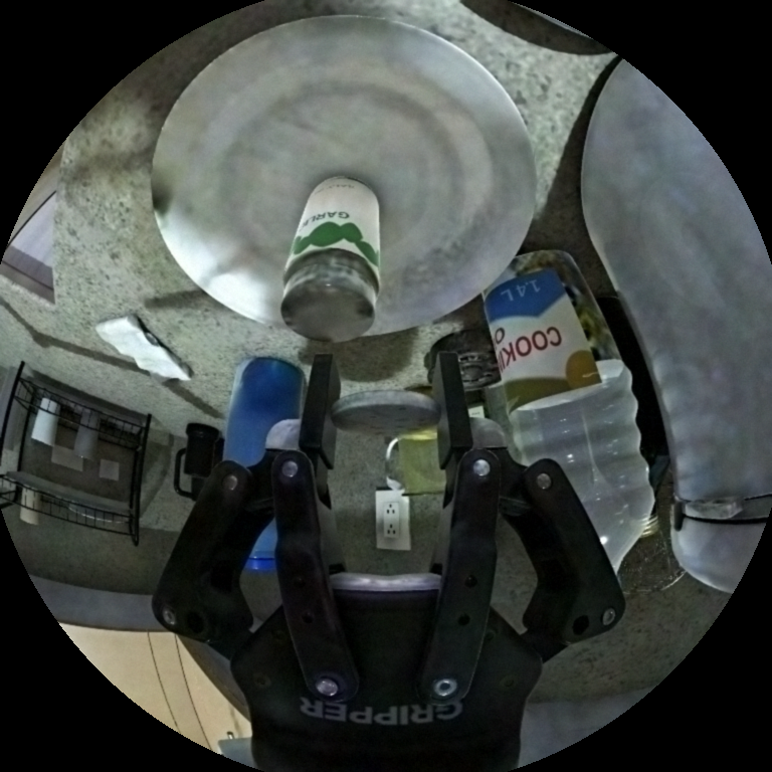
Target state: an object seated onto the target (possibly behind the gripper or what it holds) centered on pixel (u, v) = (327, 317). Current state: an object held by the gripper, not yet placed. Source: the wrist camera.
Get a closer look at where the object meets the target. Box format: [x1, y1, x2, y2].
[240, 160, 630, 550]
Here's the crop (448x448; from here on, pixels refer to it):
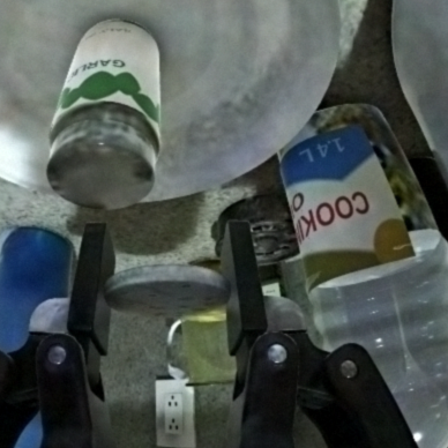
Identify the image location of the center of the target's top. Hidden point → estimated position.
(100, 181)
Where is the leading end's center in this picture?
(167, 287)
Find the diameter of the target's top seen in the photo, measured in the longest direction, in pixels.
109
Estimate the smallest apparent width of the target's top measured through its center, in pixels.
67
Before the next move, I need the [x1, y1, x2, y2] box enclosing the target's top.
[46, 143, 154, 210]
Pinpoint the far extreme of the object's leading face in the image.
(160, 305)
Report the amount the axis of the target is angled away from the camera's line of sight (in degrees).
52
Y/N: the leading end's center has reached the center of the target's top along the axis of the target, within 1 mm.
No
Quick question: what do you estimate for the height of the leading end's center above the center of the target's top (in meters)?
0.0416
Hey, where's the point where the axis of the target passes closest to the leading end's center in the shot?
(91, 288)
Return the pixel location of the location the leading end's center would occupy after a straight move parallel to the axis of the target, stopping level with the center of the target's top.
(164, 179)
